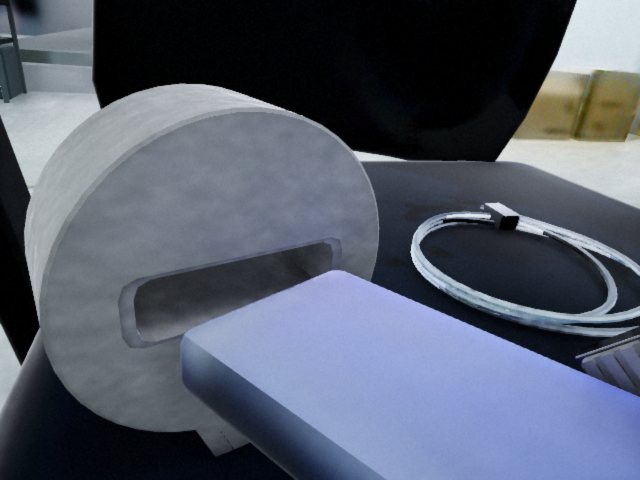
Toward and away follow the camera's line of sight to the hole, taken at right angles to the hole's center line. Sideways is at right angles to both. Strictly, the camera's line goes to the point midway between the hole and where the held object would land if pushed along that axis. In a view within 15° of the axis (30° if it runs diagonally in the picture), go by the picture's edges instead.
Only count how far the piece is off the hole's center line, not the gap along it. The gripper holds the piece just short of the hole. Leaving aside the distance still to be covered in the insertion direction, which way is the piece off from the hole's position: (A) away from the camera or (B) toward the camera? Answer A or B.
A
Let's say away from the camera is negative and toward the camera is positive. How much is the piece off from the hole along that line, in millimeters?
-1.4 mm
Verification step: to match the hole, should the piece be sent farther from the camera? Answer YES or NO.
NO
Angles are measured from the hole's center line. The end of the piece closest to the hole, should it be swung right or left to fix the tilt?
It should be swung right.
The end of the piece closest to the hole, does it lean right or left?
It leans left.
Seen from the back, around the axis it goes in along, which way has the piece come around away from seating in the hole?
Clockwise
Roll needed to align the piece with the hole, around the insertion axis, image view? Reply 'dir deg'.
ccw 4
